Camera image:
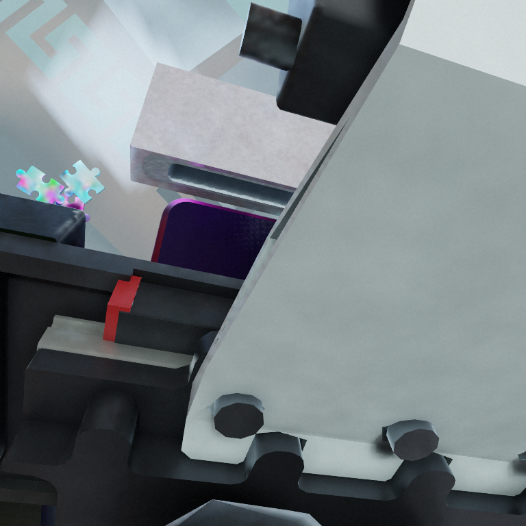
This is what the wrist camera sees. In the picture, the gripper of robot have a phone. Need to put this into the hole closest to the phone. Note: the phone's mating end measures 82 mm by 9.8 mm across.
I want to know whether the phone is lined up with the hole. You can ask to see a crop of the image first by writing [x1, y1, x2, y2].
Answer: [150, 30, 450, 330]
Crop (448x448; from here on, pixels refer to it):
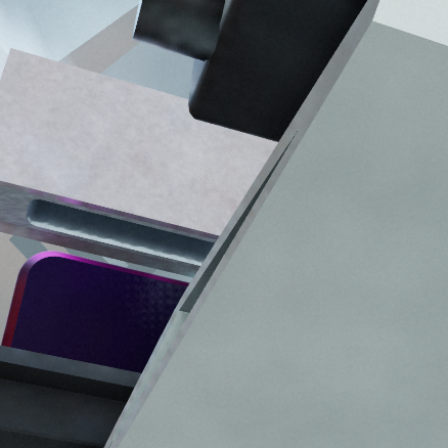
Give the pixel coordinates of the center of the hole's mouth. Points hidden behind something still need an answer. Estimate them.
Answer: (165, 244)
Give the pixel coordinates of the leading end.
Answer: (153, 277)
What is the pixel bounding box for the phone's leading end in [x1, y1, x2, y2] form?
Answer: [43, 247, 257, 305]
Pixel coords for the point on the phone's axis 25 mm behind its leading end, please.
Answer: (142, 349)
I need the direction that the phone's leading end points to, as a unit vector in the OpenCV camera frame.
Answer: [0.13, -0.92, 0.37]
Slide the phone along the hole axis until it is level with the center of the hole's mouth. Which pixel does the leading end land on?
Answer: (154, 266)
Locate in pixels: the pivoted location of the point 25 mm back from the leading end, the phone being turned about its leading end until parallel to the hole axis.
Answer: (144, 345)
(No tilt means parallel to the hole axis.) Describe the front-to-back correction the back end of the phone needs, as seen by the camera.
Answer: Leaning toward the camera
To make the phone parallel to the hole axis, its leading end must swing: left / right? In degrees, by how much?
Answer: left, 1°
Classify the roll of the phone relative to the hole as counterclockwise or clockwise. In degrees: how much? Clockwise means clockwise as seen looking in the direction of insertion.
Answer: 0°
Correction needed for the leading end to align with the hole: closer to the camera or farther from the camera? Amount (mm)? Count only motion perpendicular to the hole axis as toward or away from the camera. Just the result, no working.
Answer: closer, 12.4 mm
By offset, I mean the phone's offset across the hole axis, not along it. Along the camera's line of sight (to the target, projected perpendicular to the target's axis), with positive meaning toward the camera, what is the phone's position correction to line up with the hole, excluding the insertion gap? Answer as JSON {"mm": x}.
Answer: {"mm": 12.4}
